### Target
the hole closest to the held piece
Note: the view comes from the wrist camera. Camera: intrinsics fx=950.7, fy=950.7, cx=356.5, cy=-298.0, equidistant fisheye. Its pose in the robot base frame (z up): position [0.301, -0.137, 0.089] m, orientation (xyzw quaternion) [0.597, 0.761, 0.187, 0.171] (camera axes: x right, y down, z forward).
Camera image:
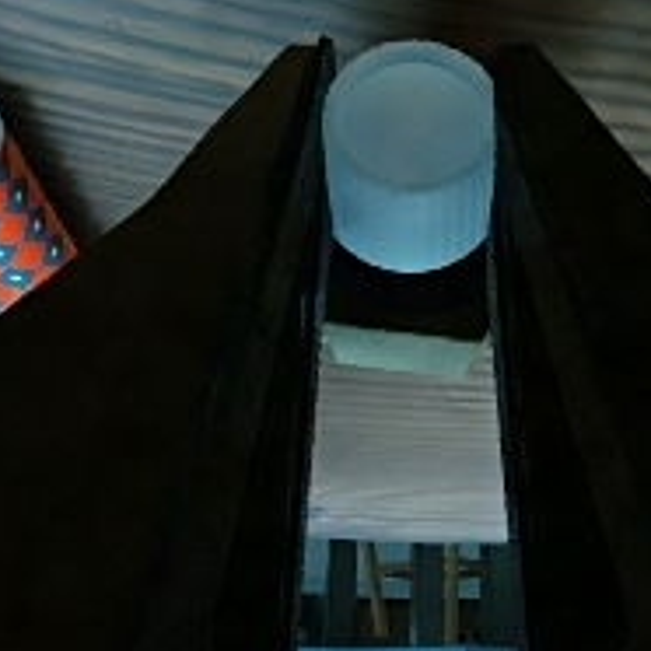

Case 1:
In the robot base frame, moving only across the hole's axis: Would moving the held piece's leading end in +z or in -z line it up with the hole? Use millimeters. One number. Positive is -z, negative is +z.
0
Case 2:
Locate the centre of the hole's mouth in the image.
x=419, y=212
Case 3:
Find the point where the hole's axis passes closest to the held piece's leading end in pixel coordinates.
x=420, y=194
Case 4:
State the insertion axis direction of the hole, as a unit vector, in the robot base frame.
[0.94, 0.25, -0.22]
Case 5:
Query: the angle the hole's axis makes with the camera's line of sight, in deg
18°
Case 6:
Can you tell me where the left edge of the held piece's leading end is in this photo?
x=321, y=188
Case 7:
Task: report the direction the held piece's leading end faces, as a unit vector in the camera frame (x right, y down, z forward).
[0.03, 0.80, 0.60]
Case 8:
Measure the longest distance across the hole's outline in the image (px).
176 px
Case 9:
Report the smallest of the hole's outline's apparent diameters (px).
159 px
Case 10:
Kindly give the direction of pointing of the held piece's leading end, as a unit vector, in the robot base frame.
[0.96, 0.26, -0.13]
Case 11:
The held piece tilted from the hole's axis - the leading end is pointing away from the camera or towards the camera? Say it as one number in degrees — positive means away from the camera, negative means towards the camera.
-5
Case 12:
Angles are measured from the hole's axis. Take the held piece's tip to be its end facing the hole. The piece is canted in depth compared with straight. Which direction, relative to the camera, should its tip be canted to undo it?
Away from the camera
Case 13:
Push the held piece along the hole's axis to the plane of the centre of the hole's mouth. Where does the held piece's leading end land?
x=410, y=210
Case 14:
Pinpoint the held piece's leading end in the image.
x=410, y=192
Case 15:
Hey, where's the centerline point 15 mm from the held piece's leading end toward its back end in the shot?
x=412, y=125
